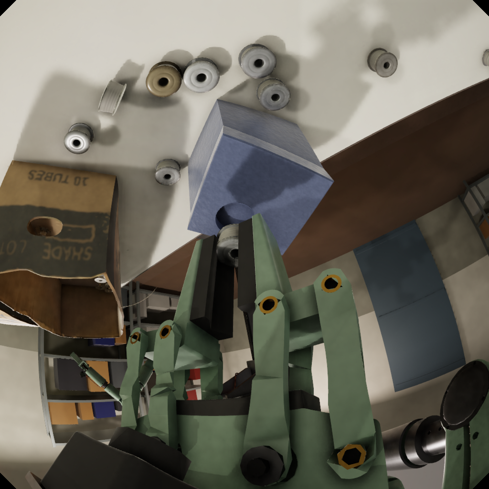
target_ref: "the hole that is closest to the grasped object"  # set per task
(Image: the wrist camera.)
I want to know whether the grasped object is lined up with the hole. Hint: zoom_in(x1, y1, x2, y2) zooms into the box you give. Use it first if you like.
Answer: zoom_in(190, 180, 290, 280)
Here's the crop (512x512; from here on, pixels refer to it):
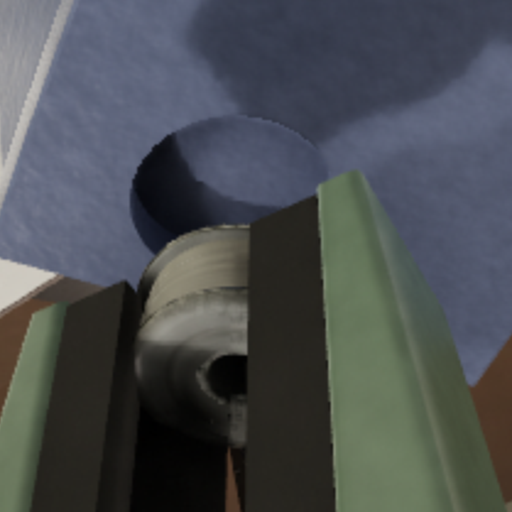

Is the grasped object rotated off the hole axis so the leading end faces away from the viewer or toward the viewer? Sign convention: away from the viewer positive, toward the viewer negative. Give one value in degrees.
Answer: 0.7

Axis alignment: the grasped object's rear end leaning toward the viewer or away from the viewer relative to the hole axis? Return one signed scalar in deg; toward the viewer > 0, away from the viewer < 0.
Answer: 0.7

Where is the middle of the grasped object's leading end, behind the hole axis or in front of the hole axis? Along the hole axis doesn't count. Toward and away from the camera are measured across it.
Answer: in front

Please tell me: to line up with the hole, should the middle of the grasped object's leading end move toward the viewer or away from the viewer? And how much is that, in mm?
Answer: away, 1.8 mm

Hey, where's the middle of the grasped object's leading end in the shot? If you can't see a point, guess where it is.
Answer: (238, 301)

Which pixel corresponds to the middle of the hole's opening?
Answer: (232, 203)

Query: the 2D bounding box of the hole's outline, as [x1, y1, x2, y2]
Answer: [129, 115, 334, 281]

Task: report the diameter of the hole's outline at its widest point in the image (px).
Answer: 205 px

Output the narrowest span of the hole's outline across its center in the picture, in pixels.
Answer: 165 px

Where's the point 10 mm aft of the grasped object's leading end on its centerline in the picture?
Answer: (236, 365)

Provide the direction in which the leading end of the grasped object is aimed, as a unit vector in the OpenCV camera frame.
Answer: [0.00, -0.67, 0.75]

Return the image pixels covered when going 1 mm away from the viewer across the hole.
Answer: 6.6

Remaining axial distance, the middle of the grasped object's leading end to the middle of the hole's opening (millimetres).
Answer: 20.4 mm

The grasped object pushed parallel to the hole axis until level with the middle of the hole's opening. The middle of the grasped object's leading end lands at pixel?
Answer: (231, 191)
